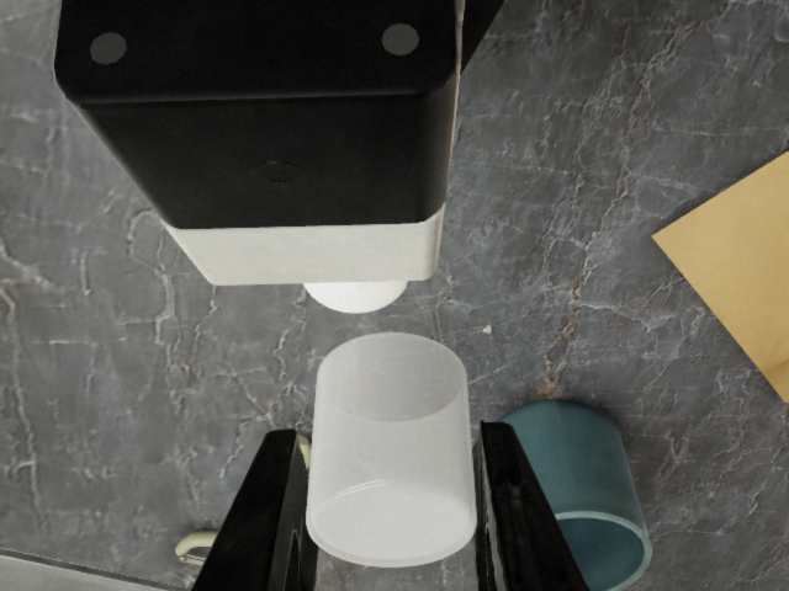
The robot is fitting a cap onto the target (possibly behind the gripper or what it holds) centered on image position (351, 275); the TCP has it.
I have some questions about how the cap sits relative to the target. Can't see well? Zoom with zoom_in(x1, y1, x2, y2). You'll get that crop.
zoom_in(140, 171, 560, 591)
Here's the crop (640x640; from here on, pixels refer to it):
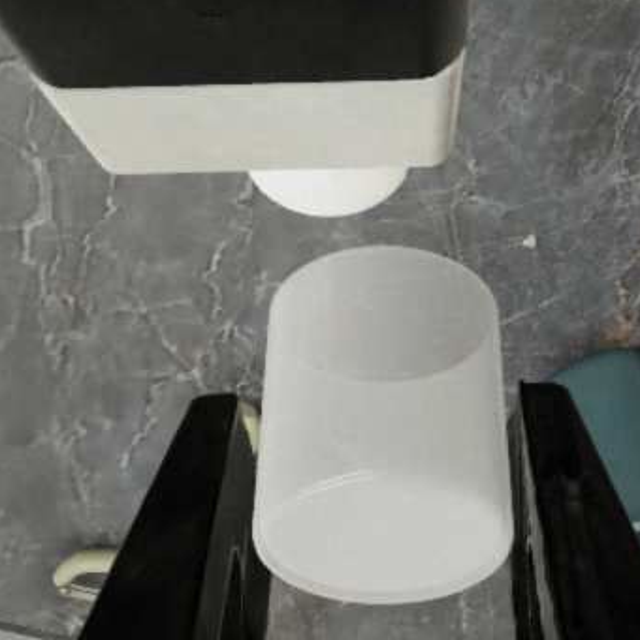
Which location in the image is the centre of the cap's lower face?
(383, 319)
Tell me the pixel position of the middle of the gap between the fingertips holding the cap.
(381, 438)
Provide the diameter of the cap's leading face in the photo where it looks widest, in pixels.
228
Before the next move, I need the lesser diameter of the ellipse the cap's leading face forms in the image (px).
140
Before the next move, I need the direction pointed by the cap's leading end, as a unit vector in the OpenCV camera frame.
[0.00, -0.72, 0.69]
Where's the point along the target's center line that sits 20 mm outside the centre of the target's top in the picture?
(314, 259)
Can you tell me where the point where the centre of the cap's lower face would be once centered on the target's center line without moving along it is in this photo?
(309, 320)
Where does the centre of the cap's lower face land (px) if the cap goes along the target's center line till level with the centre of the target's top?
(385, 158)
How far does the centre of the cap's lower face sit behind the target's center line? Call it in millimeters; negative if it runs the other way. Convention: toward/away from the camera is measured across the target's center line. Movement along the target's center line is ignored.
-0.6
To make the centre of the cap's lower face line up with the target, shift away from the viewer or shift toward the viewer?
Away
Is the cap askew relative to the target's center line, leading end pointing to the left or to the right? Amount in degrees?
1 deg left
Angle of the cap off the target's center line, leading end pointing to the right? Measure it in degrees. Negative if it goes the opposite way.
-1
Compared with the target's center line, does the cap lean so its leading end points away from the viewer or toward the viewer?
Toward
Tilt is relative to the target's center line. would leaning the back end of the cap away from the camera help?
no
